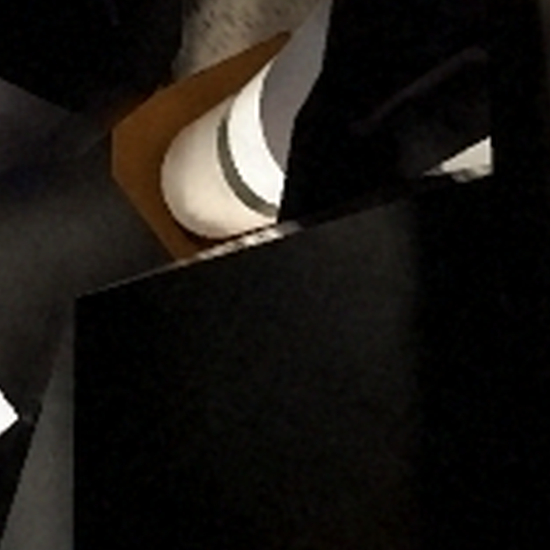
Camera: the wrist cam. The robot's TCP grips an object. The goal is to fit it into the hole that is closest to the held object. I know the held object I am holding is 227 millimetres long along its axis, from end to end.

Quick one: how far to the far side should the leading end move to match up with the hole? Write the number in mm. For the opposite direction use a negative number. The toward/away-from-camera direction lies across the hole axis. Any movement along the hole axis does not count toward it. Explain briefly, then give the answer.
Leading end at [213, 178], hole at [230, 180]
Gap along the axis ≈ 2.2 mm
Pushed straight in, it lands at [209, 179]
Its miss has a component of 19.8 px to the near side
Scale that way ≈ 3.61 px/mm
Offset = 19.8 / 3.61 = 5.5 mm
=> 5.5
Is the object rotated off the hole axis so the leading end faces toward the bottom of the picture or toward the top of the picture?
down
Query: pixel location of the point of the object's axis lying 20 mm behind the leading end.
[249, 159]
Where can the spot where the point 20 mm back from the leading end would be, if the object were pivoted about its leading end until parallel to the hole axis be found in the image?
[246, 164]
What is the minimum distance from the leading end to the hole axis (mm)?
6.0 mm
